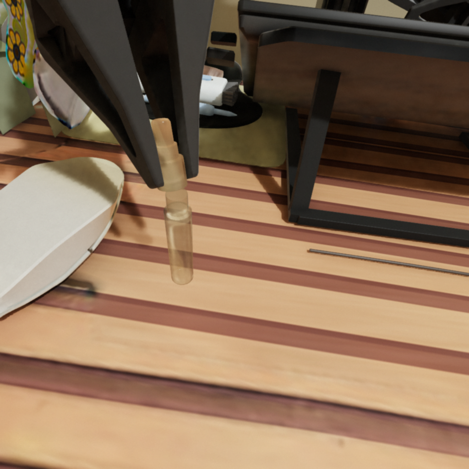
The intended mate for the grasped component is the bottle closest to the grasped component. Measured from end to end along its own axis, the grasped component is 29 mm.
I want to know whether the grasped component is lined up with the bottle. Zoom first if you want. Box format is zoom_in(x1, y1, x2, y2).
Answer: zoom_in(110, 100, 240, 230)
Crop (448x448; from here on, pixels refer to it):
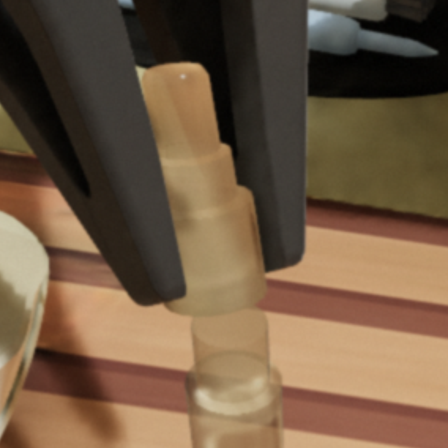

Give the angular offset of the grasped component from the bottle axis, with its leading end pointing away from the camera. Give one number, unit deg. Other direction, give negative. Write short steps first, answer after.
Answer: If it were straight, the grasped component would be seen about 52° from end-on
It's seen about 67° from end-on
Its upper end leans 67 - 52 = 15° farther from the camera, so its leading end points closer to the camera
Answer: -15

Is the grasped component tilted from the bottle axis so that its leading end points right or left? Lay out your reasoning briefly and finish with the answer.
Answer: Leading end at [215, 294]
20 mm back along its center line: [187, 145]
If it were straight, that would be at [205, 161]
The difference has a component of 17.3 px left
At about 8.39 px/mm, that's 17.3 / 8.39 = 2.1 mm
Its upper end leans asin(2.1 / 20) = 6° that way, so its leading end points right
Answer: Right

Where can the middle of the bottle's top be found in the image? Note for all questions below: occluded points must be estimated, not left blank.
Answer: [229, 323]

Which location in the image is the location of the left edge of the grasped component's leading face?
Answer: [162, 301]

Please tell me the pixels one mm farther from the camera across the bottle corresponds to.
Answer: 4.6

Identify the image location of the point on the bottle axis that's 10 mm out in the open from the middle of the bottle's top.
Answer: [225, 263]

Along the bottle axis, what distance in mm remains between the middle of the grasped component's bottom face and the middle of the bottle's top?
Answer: 4.5 mm

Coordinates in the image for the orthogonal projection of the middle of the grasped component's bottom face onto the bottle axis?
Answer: [228, 297]

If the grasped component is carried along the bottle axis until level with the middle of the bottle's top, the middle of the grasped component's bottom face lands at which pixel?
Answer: [217, 320]
